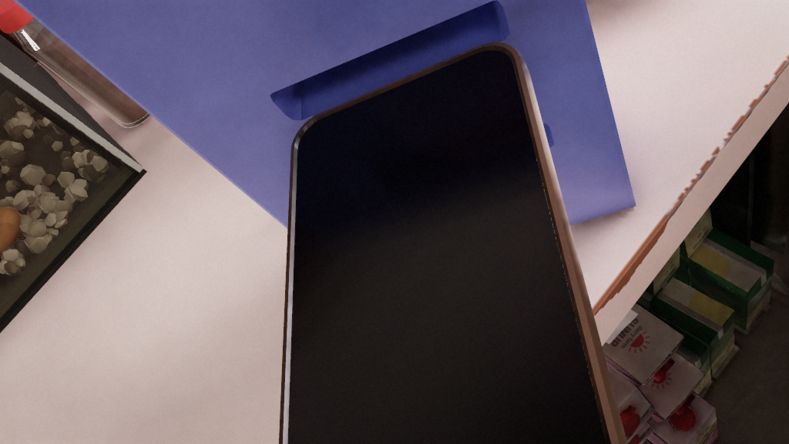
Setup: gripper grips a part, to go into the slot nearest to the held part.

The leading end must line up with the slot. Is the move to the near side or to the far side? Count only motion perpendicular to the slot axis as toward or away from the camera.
far side
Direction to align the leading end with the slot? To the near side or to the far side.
far side
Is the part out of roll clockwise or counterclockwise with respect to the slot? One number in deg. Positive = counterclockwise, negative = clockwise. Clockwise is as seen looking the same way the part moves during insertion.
2
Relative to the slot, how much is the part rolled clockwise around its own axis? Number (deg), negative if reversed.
-2
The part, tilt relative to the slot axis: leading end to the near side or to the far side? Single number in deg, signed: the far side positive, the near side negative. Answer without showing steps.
1
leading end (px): (401, 89)
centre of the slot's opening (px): (386, 66)
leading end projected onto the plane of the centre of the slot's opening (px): (397, 55)
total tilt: 1 deg
